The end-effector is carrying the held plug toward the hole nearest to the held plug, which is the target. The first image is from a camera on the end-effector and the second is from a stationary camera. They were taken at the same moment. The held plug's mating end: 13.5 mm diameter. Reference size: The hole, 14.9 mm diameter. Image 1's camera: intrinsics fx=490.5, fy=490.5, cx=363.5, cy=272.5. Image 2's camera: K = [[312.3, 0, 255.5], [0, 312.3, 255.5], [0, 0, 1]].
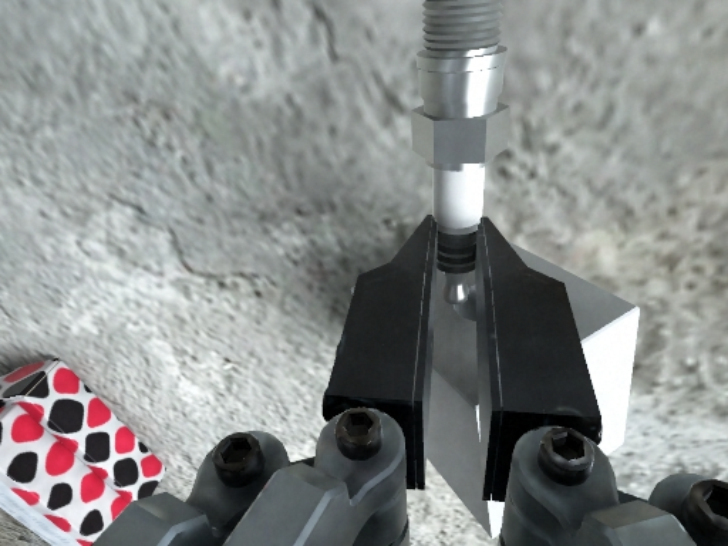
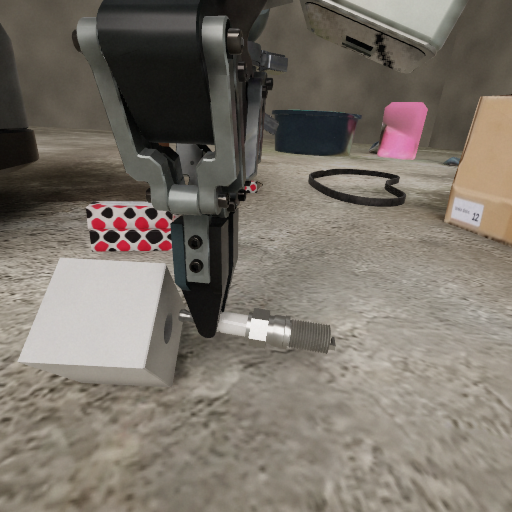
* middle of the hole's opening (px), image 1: (484, 301)
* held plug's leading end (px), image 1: (455, 297)
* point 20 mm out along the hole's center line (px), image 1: (477, 231)
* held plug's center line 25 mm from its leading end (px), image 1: (457, 200)
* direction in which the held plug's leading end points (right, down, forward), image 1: [0.08, 0.84, 0.53]
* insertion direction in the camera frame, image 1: [0.21, 0.82, 0.54]
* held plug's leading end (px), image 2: (180, 315)
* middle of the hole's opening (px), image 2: (168, 327)
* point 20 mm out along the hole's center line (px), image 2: (209, 330)
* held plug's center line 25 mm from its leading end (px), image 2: (229, 323)
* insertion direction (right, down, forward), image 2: [-1.00, -0.06, -0.01]
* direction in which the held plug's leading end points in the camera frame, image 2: [-0.99, -0.14, 0.09]
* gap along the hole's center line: 4 mm
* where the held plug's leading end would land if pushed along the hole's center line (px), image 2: (171, 314)
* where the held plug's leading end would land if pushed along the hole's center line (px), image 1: (457, 312)
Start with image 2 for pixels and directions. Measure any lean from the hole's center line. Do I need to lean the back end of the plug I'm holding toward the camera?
No.
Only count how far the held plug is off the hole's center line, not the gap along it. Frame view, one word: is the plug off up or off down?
up
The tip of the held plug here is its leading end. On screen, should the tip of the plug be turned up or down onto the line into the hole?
down
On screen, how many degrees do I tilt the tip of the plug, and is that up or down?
6°, down
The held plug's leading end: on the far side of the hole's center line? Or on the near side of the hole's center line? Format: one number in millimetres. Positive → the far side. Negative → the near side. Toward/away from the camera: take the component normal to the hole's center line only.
3
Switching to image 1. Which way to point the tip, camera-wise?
Away from the camera.
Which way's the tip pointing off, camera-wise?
Toward the camera.
